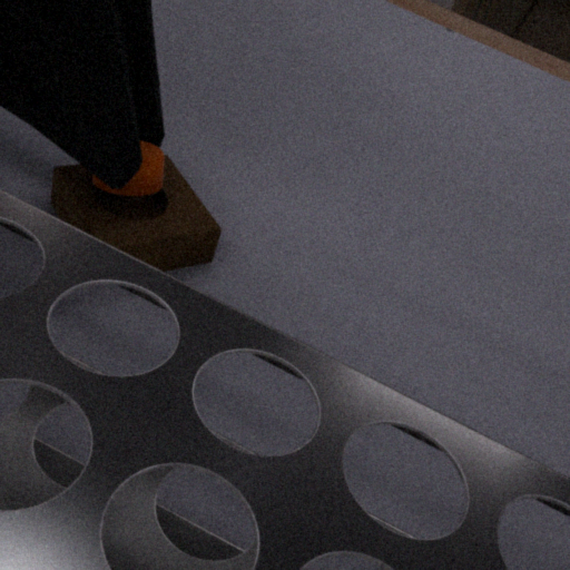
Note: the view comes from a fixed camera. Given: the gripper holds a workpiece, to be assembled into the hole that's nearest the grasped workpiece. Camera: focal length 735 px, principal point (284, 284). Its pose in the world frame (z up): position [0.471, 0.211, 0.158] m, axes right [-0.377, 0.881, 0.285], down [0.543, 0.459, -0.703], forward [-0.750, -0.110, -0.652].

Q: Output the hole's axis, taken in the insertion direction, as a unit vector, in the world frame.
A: [0.00, 0.00, -1.00]
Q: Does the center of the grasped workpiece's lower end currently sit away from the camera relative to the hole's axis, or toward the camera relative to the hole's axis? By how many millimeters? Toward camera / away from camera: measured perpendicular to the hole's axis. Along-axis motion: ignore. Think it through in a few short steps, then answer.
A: Leading end at (127, 183), hole at (131, 196)
Gap along the axis ≈ 4.5 mm
Pushed straight in, it lands at (125, 194)
Its miss has a component of 0.5 px away from the camera
Scale that way ≈ 1.96 px/mm
Offset = 0.5 / 1.96 = 0.3 mm
Answer: Away, 0.3 mm
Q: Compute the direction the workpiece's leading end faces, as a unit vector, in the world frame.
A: [0.19, 0.22, -0.96]
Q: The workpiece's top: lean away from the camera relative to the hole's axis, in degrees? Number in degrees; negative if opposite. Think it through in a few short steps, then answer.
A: Leading end at (127, 183)
10 mm back along its center line: (129, 151)
If it were straight, that would be at (132, 156)
The difference has a component of 5.0 px away from the camera
At about 1.91 px/mm, that's 5.0 / 1.91 = 2.6 mm
Its top leans asin(2.6 / 10) = 15° that way, so its leading end points toward the camera
Answer: 15
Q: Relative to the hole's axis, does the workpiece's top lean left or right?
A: Left
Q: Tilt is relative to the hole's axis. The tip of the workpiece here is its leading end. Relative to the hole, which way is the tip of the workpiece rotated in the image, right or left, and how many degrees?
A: Right, 7 degrees
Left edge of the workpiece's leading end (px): (92, 179)
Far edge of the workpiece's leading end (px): (131, 171)
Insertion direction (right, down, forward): [-0.28, 0.70, 0.65]
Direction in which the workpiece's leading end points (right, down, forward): [-0.15, 0.88, 0.46]
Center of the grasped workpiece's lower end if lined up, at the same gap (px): (133, 184)
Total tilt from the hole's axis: 17°
